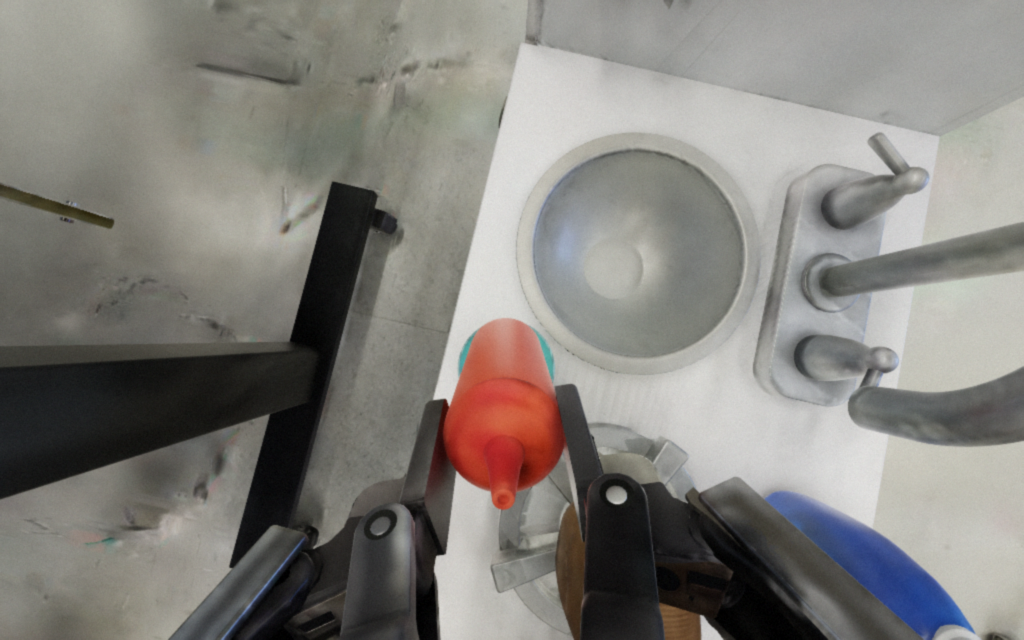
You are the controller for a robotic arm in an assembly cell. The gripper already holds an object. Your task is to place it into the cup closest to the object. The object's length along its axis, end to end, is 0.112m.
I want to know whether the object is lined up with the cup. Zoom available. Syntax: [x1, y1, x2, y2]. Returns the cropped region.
[330, 190, 690, 550]
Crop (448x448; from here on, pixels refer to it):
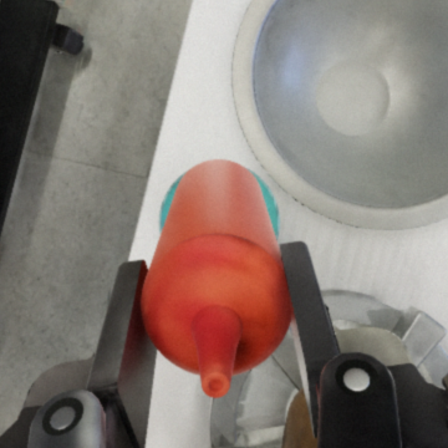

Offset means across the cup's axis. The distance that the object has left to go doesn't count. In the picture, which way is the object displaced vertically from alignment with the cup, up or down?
Up

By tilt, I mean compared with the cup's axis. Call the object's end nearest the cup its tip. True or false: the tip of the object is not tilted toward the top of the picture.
False

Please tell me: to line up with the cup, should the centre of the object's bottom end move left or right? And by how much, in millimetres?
0.3 mm right
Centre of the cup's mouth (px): [219, 222]
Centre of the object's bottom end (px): [218, 201]
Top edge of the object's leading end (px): [218, 158]
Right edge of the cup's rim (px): [277, 222]
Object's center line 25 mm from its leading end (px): [218, 222]
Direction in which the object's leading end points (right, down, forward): [-0.01, -0.21, 0.98]

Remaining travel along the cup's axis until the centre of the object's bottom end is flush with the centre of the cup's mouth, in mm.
Hard to tell when looking along the axis: about 2 to 24 mm. A look from the side would help.
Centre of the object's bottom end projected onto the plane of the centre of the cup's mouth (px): [218, 200]
